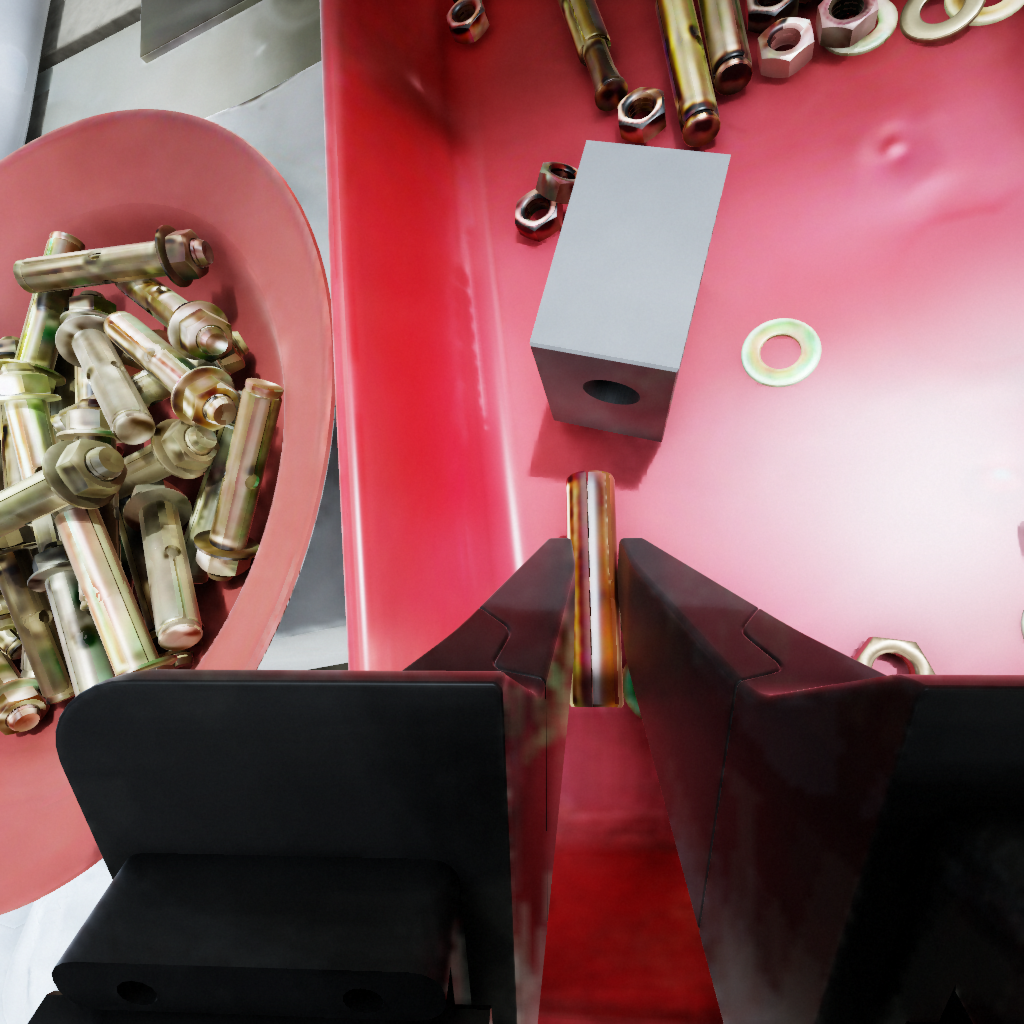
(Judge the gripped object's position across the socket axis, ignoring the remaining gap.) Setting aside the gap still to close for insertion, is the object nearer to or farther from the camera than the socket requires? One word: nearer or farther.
farther

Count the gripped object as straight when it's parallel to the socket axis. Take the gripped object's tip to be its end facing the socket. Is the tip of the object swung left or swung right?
It's swung left.

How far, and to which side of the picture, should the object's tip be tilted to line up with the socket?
15° to the right

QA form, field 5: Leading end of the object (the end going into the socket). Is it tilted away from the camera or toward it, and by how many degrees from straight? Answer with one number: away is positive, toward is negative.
9°
